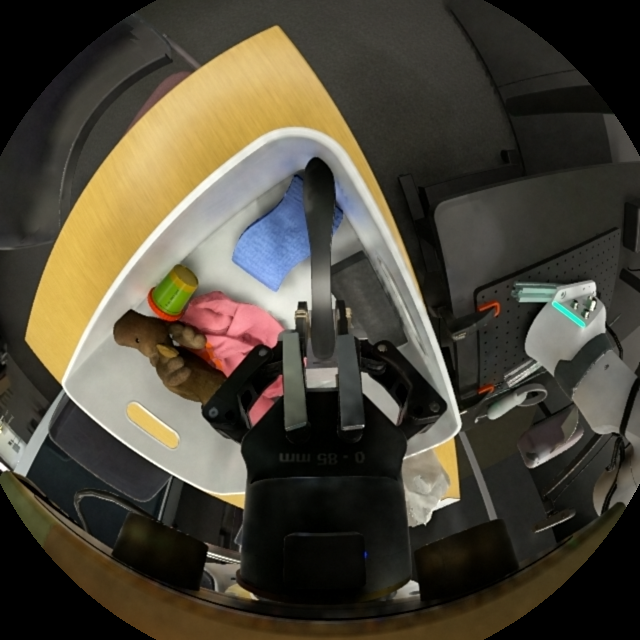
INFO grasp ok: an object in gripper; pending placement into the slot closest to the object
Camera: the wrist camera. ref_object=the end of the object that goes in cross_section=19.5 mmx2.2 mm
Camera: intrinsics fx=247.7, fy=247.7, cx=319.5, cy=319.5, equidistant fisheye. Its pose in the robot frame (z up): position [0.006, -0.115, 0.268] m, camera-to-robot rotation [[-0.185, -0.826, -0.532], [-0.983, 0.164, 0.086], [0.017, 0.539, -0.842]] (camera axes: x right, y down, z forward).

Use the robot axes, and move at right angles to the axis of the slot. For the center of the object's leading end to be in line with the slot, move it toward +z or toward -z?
+z
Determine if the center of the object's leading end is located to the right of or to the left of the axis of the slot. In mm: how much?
0.4 mm left
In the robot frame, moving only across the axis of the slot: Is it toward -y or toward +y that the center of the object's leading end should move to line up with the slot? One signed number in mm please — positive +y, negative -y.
-0.4
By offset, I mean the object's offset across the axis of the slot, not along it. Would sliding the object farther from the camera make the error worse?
Yes
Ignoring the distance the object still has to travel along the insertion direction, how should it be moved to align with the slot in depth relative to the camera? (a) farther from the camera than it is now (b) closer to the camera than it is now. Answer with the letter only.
b
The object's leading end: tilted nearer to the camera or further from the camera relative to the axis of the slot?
Further
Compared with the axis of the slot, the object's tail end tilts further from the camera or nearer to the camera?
Nearer
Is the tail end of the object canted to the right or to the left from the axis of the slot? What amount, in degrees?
1° right
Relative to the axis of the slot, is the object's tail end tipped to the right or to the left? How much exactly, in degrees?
1° right
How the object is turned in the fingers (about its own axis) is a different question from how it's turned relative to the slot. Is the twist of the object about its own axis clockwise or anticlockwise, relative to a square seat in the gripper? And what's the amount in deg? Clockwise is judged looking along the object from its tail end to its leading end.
0°
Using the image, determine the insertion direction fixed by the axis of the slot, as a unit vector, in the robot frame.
[-0.99, 0.14, 0.00]
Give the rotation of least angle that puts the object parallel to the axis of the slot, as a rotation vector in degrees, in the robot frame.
[1, 6, 1]
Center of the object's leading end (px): [323, 358]
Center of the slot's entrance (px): [324, 362]
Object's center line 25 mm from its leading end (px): [323, 338]
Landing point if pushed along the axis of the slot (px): [323, 360]
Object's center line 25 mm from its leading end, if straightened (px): [322, 336]
